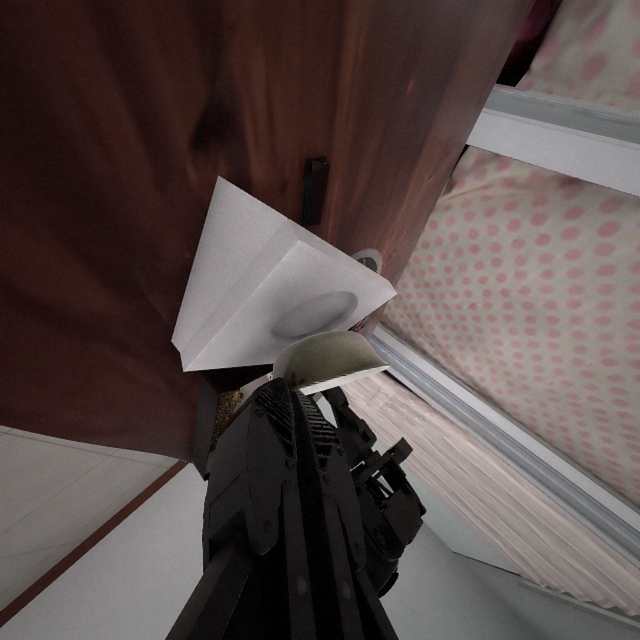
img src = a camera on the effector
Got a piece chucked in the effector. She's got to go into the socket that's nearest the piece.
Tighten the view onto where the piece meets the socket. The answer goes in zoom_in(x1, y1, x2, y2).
zoom_in(220, 230, 390, 400)
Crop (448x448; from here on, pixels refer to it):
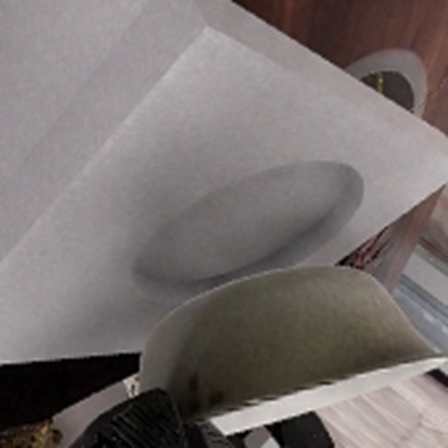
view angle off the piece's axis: 75°
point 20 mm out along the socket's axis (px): (275, 290)
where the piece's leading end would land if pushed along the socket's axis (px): (238, 258)
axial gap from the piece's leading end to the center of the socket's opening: 15.0 mm
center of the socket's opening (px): (252, 241)
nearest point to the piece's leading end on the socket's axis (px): (269, 277)

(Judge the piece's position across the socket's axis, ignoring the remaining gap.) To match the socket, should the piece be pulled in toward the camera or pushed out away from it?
Pulled in

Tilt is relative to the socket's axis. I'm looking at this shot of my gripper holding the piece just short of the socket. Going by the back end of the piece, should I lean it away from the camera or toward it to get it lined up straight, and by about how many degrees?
Toward the camera, 4°

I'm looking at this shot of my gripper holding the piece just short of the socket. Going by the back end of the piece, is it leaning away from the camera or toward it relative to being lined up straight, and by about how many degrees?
Away from the camera, 4°
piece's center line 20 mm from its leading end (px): (270, 349)
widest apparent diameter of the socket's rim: 254 px
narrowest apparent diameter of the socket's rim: 104 px
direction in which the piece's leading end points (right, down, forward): [-0.27, -0.90, 0.34]
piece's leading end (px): (255, 294)
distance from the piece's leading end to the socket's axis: 11.7 mm
